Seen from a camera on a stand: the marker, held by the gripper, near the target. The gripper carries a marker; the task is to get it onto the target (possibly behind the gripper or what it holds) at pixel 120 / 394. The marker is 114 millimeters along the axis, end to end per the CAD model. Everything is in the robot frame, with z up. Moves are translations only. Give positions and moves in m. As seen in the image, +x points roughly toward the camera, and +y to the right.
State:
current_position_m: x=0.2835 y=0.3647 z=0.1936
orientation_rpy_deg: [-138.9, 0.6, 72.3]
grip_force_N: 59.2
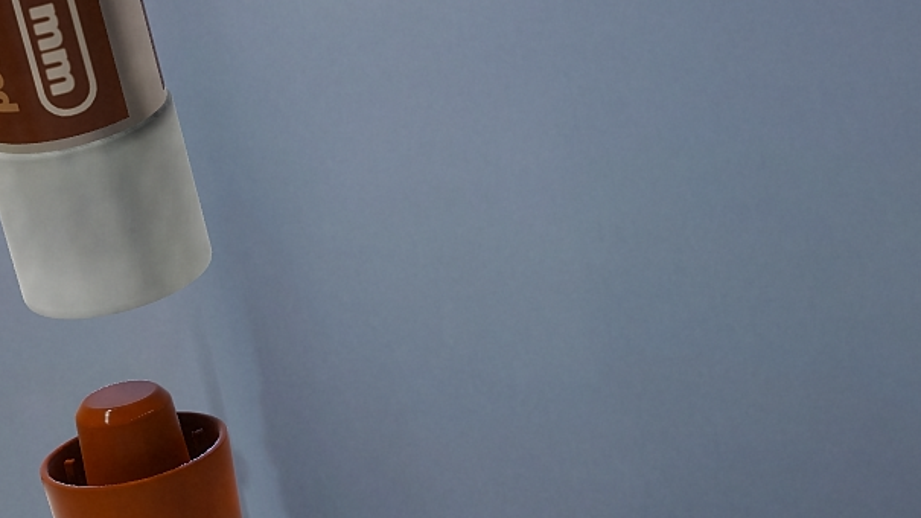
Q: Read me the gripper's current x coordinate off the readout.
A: 0.2835

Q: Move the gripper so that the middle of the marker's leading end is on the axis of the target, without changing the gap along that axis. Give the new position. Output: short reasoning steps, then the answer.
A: Now at x=0.2835 y=0.3647 z=0.1936
Move by x=0.0027 y=-0.0025 z=0.0000
x: 0.2835 + 0.0027 = 0.2862
y: 0.3647 - 0.0025 = 0.3622
z: 0.1936 + 0.0000 = 0.1936
Final answer: x=0.2862 y=0.3622 z=0.1936

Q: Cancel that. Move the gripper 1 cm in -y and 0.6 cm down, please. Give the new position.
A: x=0.2835 y=0.3547 z=0.1876
